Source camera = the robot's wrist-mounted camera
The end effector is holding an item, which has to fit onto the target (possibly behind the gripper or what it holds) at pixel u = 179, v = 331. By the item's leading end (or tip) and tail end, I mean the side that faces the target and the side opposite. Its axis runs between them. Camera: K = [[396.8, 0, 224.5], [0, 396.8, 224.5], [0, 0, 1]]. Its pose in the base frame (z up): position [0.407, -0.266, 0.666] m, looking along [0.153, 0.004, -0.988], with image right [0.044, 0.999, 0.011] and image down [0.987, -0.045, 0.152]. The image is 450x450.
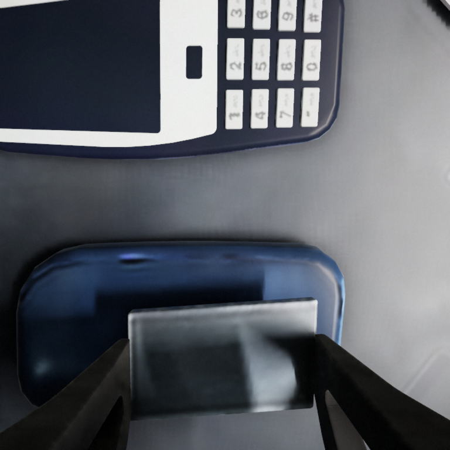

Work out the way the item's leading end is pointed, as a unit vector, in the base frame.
[0.17, -0.02, -0.99]
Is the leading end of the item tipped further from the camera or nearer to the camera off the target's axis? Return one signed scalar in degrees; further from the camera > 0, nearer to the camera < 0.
+10
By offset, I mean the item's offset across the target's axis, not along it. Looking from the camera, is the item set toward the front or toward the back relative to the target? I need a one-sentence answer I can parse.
It is set toward the front.
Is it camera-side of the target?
Yes.
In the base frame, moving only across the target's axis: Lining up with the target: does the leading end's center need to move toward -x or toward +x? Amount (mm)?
+x, 1.4 mm
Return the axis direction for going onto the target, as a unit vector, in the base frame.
[0.00, 0.00, -1.00]
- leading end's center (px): [223, 354]
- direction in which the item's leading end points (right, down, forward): [-0.03, 0.02, 1.00]
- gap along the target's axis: 20.1 mm
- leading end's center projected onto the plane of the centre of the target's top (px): [223, 325]
